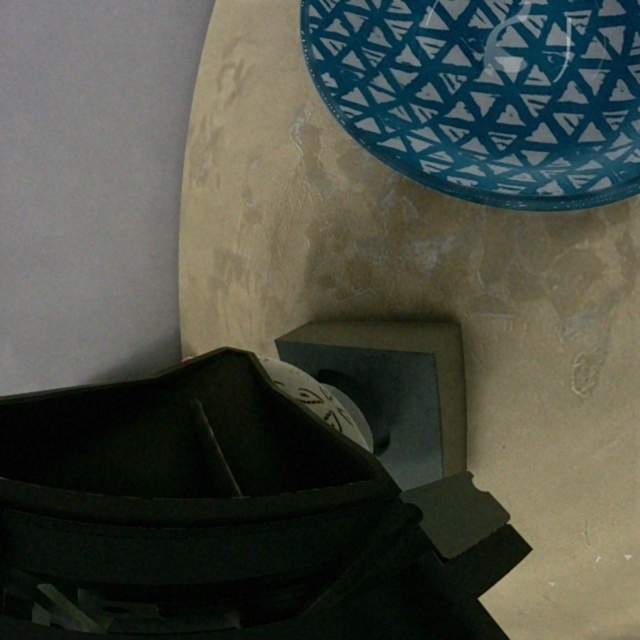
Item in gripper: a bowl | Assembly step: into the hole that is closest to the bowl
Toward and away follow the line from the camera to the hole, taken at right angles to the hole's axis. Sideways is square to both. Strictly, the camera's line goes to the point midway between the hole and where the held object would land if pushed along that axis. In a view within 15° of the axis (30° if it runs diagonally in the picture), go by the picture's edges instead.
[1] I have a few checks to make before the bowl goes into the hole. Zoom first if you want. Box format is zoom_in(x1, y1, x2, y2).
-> zoom_in(270, 300, 480, 510)
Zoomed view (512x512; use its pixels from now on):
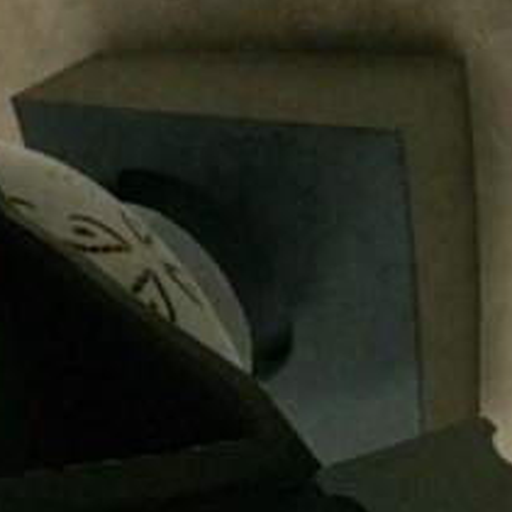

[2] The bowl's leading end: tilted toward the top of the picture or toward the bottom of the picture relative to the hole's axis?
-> down

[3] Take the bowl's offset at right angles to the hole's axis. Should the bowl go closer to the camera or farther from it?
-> Farther

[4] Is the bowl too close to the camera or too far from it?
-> Too close

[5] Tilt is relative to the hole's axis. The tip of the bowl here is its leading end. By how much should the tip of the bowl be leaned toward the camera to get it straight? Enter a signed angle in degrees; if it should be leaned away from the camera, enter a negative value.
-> -2°

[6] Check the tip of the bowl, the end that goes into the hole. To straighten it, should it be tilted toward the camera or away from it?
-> Away from it
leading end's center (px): (165, 304)
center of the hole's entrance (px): (178, 286)
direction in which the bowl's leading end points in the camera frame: [0.73, -0.30, 0.61]
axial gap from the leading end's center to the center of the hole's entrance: 10.3 mm
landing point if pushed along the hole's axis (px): (195, 278)
